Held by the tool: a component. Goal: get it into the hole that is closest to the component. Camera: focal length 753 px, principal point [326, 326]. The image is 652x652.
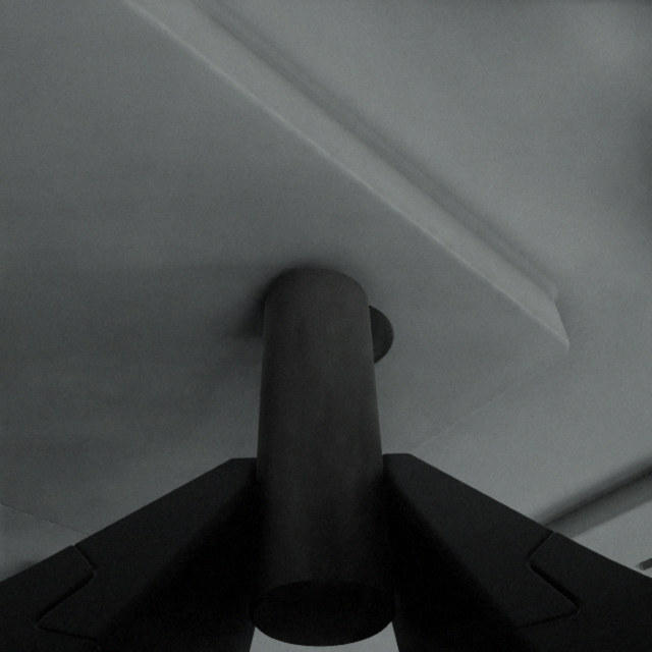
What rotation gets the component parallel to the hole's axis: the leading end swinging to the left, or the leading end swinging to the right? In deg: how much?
Left, 1 deg
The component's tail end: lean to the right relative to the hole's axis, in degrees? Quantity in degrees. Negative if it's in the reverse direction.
-1
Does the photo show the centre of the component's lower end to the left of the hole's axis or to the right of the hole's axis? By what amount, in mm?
Left, 3.7 mm
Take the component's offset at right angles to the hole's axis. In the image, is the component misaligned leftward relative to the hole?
Yes
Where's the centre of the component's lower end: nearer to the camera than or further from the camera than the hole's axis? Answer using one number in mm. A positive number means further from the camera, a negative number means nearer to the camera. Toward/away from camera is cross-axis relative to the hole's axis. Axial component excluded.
-9.4
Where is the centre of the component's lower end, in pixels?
[316, 305]
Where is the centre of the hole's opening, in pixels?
[342, 339]
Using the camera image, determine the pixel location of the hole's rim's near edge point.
[340, 301]
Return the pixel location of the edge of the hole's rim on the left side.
[290, 342]
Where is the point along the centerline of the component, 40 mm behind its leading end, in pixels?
[321, 540]
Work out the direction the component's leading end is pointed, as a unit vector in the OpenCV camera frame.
[-0.02, -0.71, 0.71]
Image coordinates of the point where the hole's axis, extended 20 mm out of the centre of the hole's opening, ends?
[349, 437]
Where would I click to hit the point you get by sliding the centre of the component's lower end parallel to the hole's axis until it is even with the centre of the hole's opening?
[316, 298]
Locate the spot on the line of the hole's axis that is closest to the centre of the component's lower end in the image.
[342, 346]
